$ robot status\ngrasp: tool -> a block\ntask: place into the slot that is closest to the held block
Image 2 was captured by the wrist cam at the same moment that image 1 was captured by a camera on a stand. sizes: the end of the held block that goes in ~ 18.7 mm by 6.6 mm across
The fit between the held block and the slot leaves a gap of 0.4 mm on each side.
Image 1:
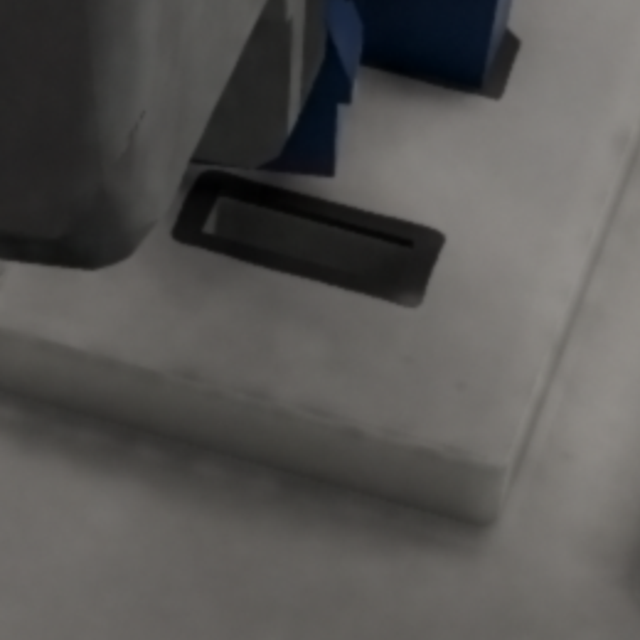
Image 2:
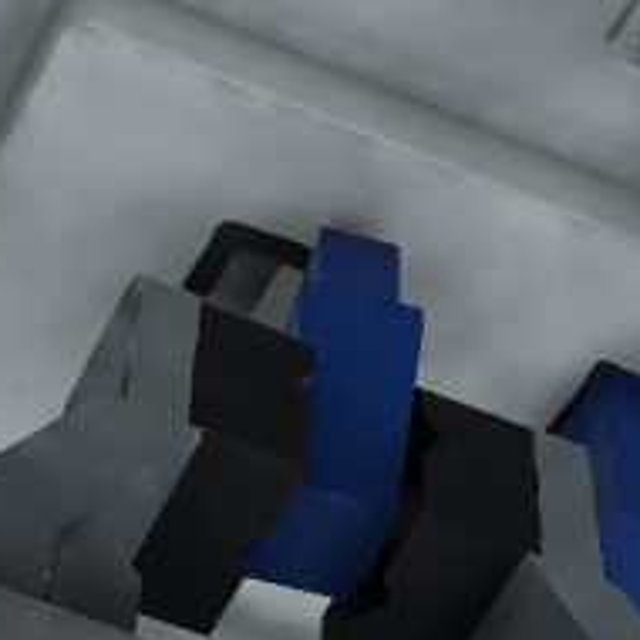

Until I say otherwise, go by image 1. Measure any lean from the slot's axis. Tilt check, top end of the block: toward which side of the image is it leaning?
Left
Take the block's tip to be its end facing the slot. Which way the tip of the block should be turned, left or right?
It should be turned to the left.
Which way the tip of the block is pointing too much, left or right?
It points too much to the right.
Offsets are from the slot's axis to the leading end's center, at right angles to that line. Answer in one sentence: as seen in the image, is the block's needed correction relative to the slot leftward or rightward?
Its needed correction is rightward.
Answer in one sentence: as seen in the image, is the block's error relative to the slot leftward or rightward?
Its error is leftward.
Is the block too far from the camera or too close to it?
Too far from the camera, by 6.6 mm.
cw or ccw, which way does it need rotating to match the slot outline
cw
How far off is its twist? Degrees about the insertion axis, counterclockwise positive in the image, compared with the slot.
+9
